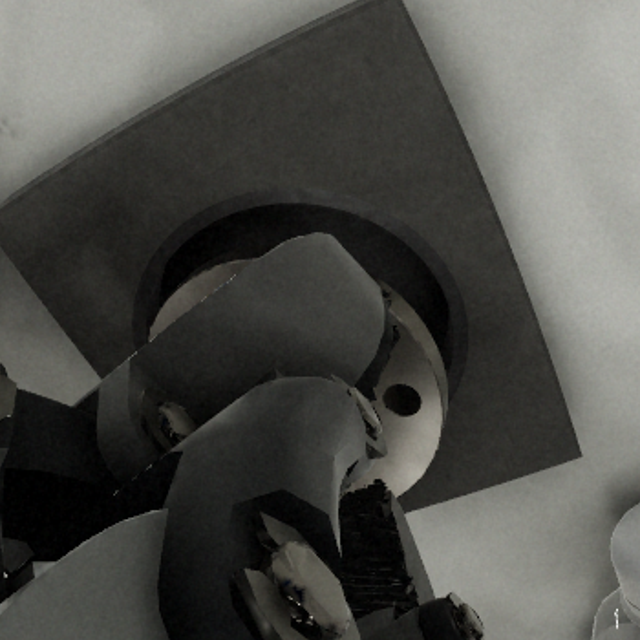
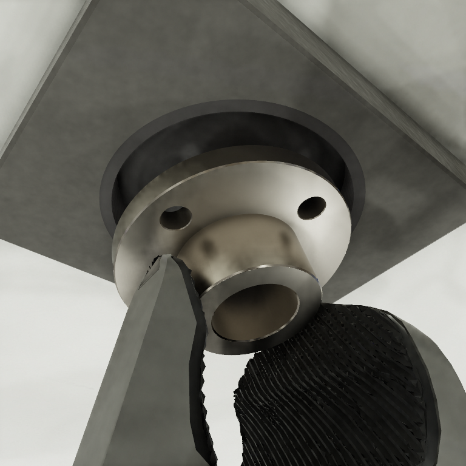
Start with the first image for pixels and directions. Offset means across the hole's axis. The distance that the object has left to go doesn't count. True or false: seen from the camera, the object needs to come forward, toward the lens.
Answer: True
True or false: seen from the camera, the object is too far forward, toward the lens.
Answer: False
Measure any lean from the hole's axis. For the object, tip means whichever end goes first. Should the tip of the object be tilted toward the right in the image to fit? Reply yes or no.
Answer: no
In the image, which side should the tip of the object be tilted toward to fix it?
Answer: Left
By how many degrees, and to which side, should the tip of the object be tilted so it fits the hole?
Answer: 12.5° to the left
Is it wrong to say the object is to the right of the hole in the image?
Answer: No
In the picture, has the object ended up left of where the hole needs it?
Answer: No
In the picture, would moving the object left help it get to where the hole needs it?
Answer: Yes
